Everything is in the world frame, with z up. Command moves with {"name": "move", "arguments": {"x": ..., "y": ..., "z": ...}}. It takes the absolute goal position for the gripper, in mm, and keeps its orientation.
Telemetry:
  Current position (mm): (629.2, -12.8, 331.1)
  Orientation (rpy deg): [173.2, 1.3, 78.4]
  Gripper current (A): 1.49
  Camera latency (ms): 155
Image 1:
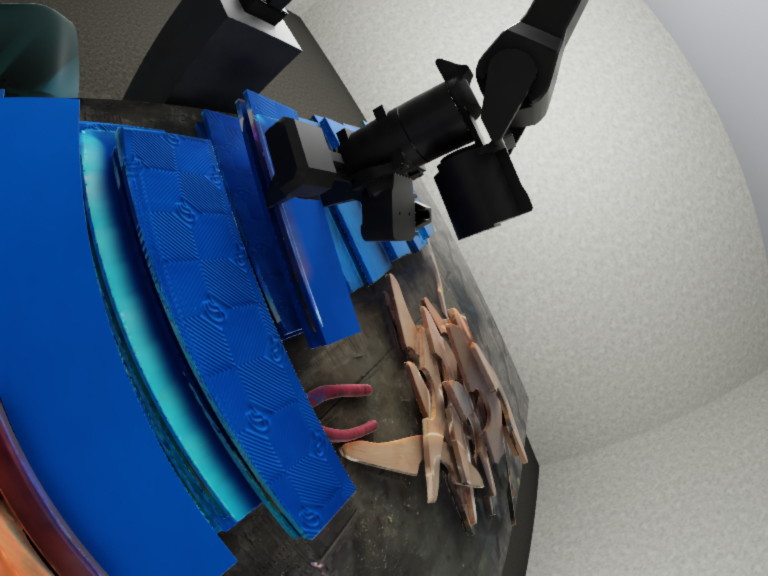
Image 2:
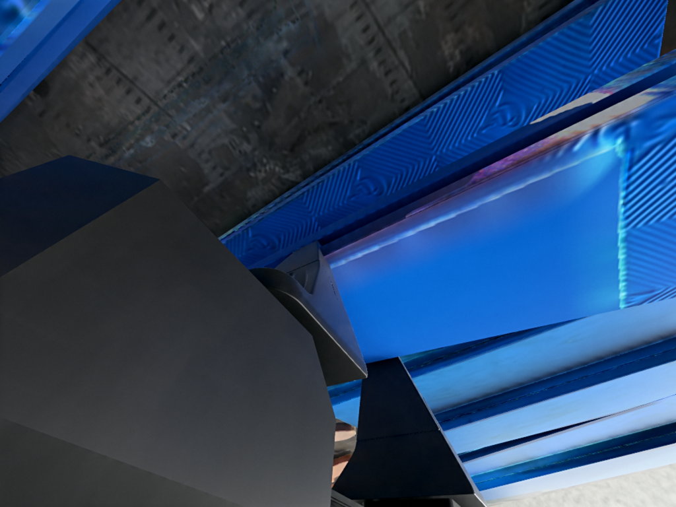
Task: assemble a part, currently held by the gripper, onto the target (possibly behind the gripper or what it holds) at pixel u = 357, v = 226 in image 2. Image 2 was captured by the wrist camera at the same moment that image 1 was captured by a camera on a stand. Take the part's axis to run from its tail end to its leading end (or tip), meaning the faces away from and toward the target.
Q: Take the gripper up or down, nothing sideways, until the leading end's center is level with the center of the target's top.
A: {"name": "move", "arguments": {"x": 629.2, "y": -12.8, "z": 306.2}}

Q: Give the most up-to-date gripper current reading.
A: 1.49 A

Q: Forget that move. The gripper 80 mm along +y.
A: {"name": "move", "arguments": {"x": 629.2, "y": 67.2, "z": 331.1}}
